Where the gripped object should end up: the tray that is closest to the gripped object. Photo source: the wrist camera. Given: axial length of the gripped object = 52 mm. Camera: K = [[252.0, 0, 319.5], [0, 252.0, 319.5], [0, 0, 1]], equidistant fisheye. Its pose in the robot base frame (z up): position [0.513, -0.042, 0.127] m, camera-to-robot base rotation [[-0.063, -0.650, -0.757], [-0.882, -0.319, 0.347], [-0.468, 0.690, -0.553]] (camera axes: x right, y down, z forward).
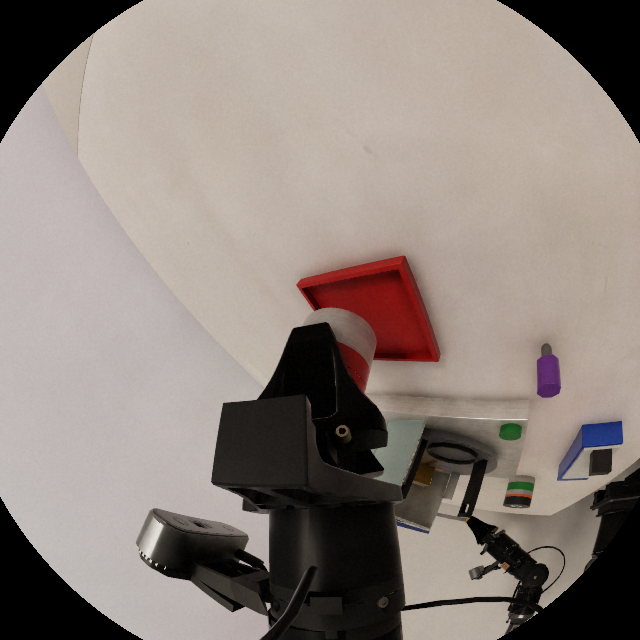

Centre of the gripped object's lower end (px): (339, 333)
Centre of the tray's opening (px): (367, 323)
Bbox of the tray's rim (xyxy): [300, 268, 433, 359]
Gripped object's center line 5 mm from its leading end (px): (338, 339)
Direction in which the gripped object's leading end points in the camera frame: [0.31, -0.70, 0.64]
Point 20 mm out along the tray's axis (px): (357, 343)
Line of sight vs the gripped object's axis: 52°
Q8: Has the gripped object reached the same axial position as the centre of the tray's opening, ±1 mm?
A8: No
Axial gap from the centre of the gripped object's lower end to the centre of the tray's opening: 22 mm
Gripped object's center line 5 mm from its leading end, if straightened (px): (336, 339)
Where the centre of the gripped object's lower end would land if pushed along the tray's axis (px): (352, 312)
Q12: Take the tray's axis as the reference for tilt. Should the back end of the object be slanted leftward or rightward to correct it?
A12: It should be slanted leftward.
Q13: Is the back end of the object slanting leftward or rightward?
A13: It slants rightward.
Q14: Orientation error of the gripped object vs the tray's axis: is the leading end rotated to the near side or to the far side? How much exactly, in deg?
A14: 5° to the far side
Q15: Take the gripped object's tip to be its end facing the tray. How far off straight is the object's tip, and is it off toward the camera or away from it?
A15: 5°, away from the camera
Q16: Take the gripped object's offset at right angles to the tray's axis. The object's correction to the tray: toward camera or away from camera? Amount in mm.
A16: Away from camera, 3 mm.
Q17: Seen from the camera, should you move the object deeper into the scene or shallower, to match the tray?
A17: Deeper
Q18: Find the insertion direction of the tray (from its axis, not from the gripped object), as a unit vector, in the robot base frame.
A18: [0.00, 0.00, -1.00]
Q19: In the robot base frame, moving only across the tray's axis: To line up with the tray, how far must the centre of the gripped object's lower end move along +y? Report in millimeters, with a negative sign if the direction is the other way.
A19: -13
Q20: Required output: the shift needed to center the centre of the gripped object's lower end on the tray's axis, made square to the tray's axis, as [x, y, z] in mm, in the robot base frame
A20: [-6.9, -12.6, 0.0]
